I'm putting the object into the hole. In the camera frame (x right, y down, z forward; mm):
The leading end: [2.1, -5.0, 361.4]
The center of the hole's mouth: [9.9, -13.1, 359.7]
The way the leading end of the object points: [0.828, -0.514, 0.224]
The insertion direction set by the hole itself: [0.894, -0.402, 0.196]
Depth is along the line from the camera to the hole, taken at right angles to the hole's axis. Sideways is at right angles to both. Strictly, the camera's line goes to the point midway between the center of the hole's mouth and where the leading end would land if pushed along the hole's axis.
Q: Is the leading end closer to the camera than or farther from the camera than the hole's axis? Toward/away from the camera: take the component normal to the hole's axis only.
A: Farther

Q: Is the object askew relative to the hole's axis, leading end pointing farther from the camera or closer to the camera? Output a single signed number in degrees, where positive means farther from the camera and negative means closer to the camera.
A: 1.9

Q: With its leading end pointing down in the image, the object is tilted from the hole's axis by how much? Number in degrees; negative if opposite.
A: -7.4

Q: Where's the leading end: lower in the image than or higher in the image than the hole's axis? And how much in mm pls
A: 4.3 mm lower
